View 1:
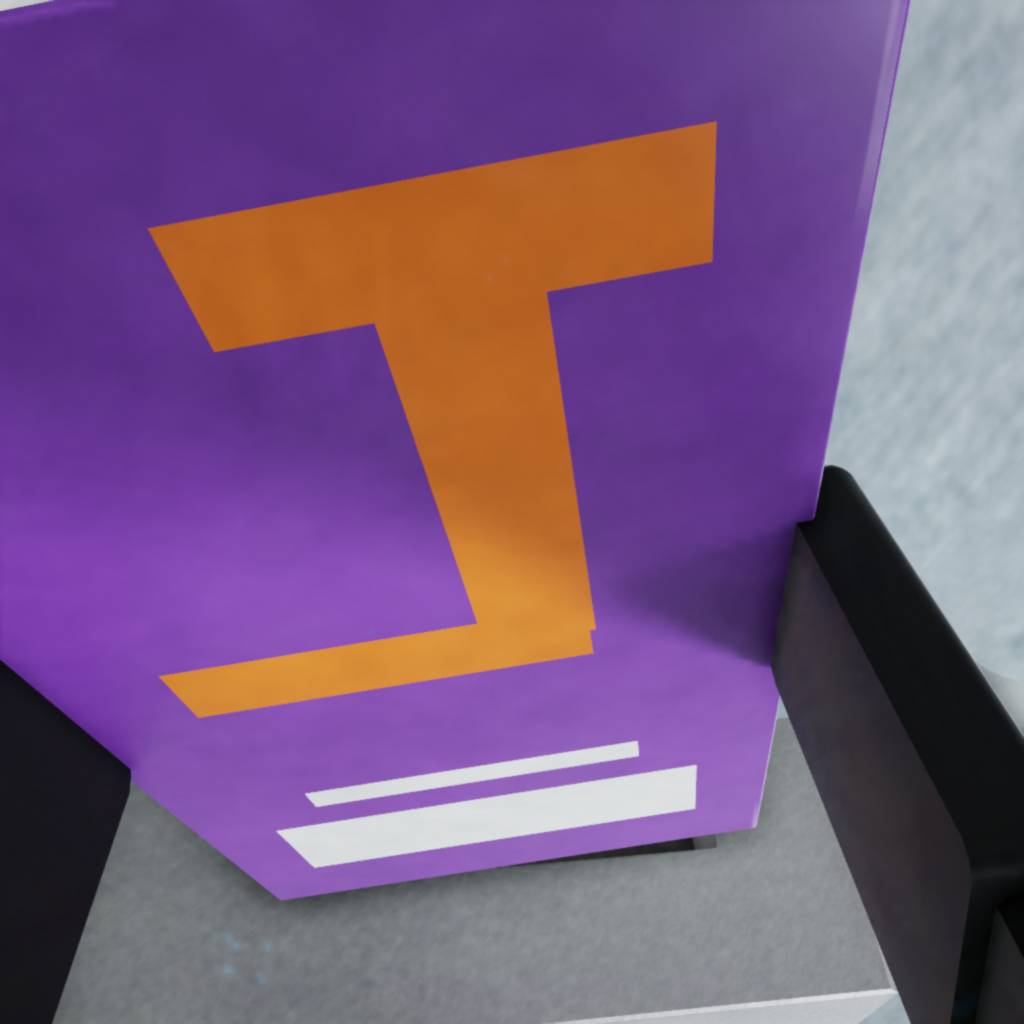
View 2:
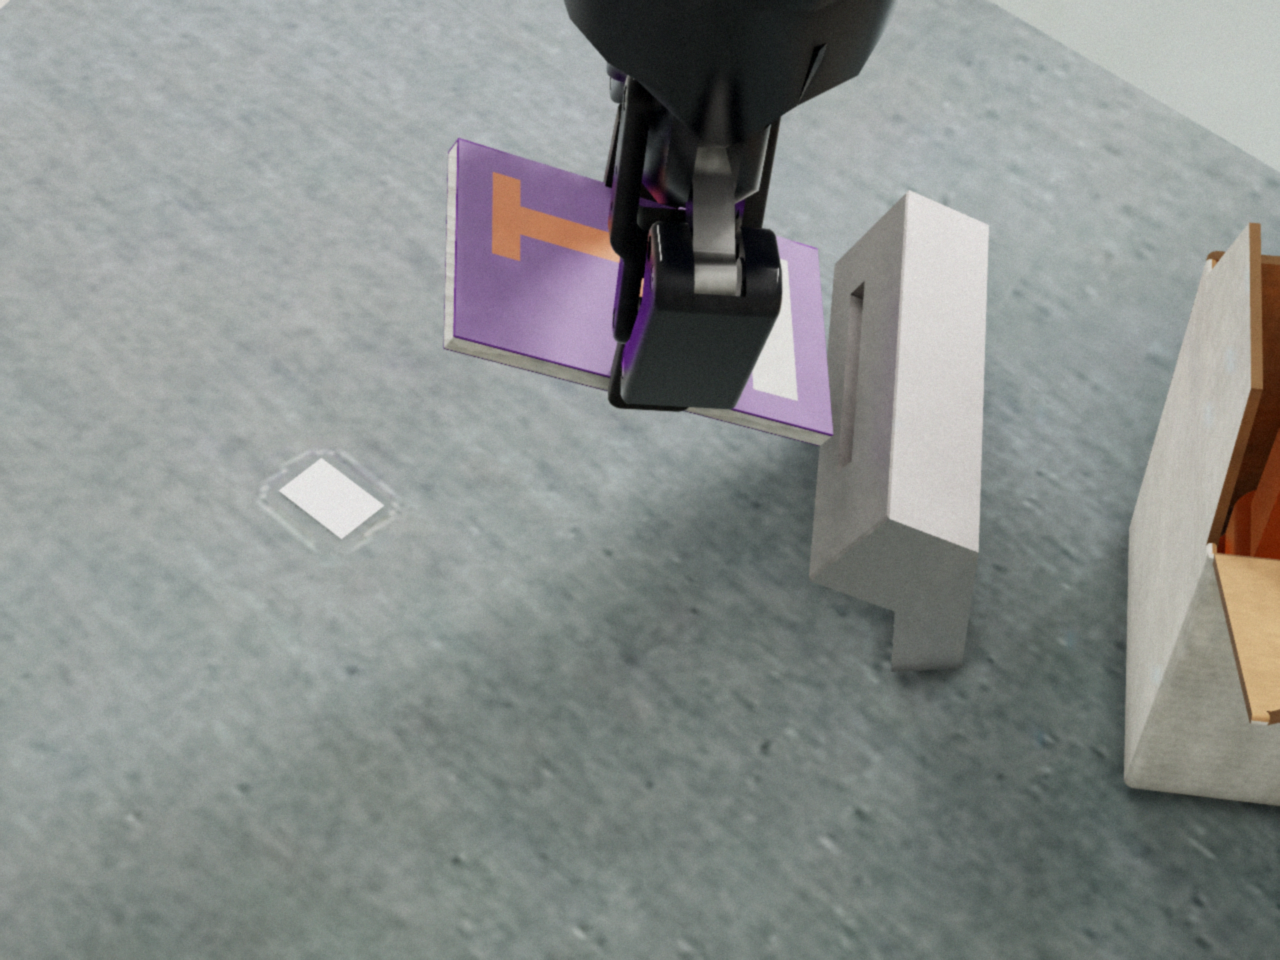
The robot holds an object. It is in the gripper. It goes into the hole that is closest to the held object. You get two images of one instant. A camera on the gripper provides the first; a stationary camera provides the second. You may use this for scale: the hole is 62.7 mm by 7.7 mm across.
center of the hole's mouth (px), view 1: [497, 840]
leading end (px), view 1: [512, 837]
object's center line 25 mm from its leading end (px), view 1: [481, 767]
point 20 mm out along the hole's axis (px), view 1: [496, 784]
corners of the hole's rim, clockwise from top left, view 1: [277, 833], [706, 796], [717, 847], [274, 888]
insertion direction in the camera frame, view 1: [-0.01, 0.62, 0.78]
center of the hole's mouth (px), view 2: [851, 374]
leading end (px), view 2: [819, 345]
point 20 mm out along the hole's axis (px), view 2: [790, 350]
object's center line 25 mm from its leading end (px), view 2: [742, 323]
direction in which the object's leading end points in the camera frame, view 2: [0.88, 0.21, 0.43]
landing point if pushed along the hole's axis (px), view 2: [860, 361]
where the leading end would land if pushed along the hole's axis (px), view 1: [511, 872]
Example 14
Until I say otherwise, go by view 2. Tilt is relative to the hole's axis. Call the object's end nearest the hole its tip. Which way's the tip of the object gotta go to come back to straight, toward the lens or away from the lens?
Toward
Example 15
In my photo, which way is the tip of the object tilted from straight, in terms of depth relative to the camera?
Away from the camera
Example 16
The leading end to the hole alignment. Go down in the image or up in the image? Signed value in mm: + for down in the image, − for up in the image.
4.3
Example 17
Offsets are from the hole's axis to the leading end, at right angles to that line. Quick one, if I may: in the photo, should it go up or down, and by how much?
Down, 4.3 mm
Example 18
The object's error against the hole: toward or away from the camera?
Toward
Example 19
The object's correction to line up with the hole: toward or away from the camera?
Away
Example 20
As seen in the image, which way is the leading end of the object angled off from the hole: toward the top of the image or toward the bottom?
top
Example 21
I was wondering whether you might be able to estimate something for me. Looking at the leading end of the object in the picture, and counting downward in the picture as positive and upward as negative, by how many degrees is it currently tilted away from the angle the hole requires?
-5°
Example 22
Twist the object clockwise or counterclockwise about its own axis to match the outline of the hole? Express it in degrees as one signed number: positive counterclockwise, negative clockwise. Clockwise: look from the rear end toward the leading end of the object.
-1
